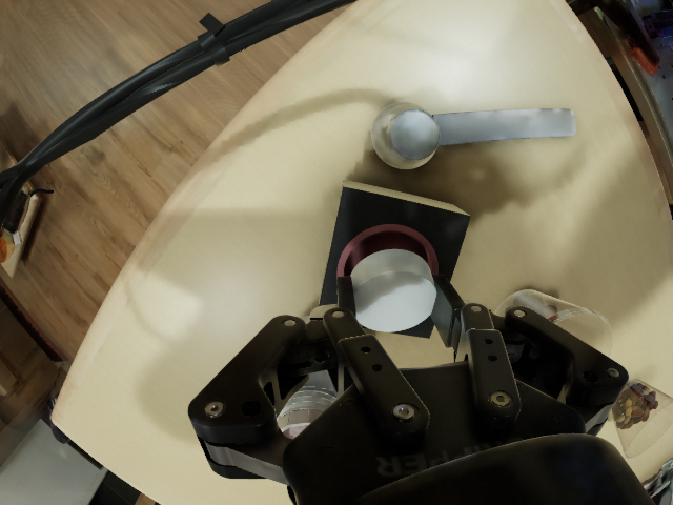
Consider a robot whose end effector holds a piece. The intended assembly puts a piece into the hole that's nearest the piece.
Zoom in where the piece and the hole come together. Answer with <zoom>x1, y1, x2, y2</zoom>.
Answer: <zoom>280, 170, 460, 350</zoom>
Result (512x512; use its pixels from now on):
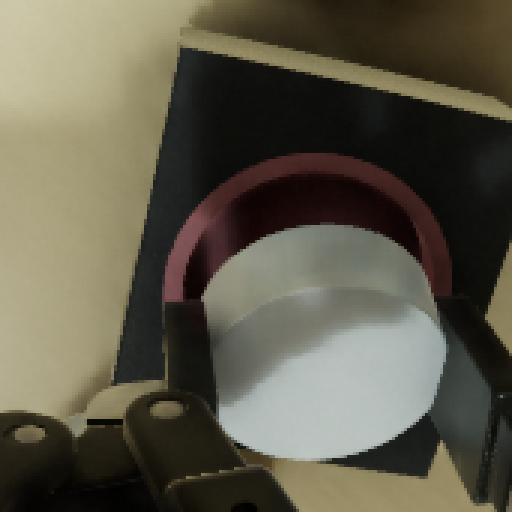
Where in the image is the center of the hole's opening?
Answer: [310, 295]
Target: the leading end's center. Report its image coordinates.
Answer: [315, 317]
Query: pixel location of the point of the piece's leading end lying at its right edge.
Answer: [429, 288]
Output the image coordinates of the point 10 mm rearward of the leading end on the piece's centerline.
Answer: [322, 355]
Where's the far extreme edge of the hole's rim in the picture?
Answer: [342, 401]
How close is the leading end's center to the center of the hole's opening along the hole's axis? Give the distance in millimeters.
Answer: 9.3 mm
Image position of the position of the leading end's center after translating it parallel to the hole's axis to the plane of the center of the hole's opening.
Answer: [309, 298]
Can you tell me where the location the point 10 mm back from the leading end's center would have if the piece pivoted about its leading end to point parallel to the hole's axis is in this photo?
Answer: [322, 340]
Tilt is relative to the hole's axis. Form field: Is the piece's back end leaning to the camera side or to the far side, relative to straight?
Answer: The back end leans 18° to the far side.
